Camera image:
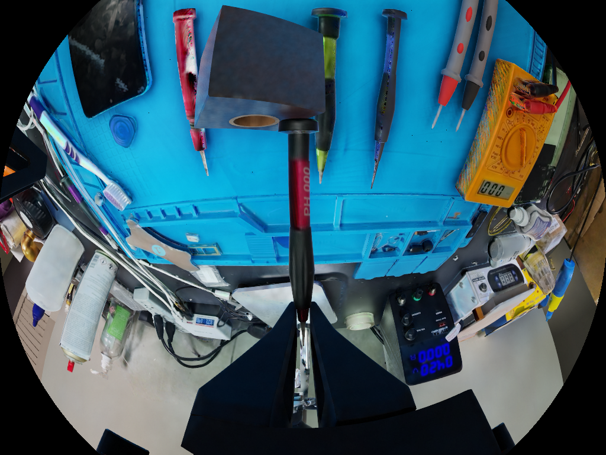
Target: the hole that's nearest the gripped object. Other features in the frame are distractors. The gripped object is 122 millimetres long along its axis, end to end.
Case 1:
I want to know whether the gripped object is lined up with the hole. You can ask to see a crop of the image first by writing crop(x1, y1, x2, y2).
crop(230, 60, 430, 260)
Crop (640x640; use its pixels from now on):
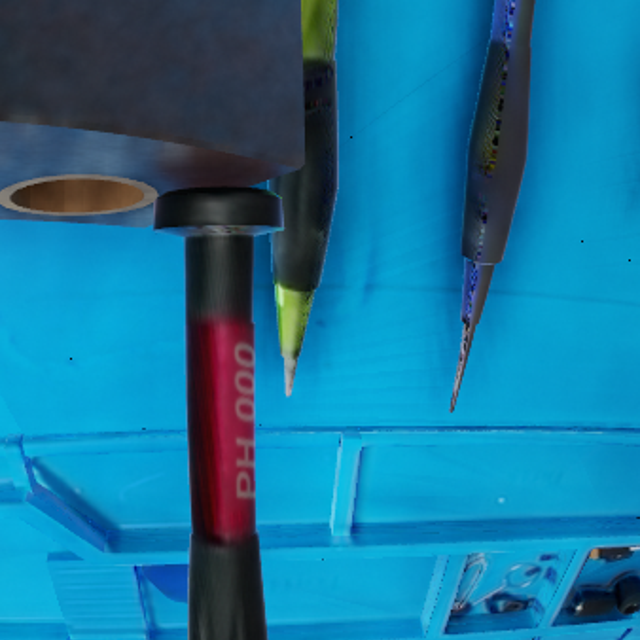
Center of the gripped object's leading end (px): x=217, y=192
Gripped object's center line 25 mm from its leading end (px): x=221, y=404
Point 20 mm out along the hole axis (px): x=76, y=354
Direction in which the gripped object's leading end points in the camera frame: [-0.02, -0.92, -0.39]
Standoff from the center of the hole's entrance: 2 mm
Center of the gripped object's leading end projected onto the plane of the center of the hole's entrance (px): x=217, y=178
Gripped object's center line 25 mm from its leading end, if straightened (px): x=218, y=408
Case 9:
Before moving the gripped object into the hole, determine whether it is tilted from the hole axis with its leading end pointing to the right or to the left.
Left
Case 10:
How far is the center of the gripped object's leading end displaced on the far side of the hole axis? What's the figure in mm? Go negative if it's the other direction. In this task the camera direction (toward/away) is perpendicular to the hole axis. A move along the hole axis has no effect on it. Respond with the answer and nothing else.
-8
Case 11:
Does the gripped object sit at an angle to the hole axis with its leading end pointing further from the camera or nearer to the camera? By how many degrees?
Nearer, 9 degrees
